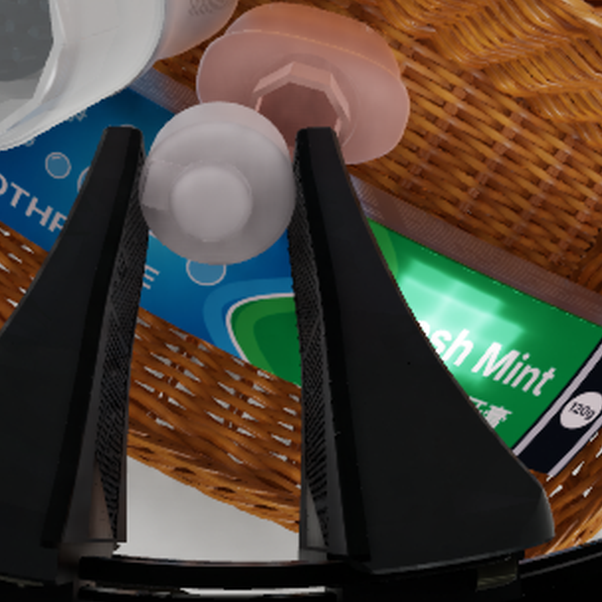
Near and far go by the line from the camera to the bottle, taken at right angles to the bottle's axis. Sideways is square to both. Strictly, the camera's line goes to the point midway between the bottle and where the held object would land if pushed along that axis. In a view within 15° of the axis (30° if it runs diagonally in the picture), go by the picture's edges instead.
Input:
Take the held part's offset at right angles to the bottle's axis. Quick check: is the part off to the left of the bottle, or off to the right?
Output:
It's off to the left.

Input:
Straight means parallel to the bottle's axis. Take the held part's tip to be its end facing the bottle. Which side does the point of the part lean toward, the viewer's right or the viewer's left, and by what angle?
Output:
The viewer's left, 8°

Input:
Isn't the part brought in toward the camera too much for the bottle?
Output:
No

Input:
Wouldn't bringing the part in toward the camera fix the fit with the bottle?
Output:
Yes
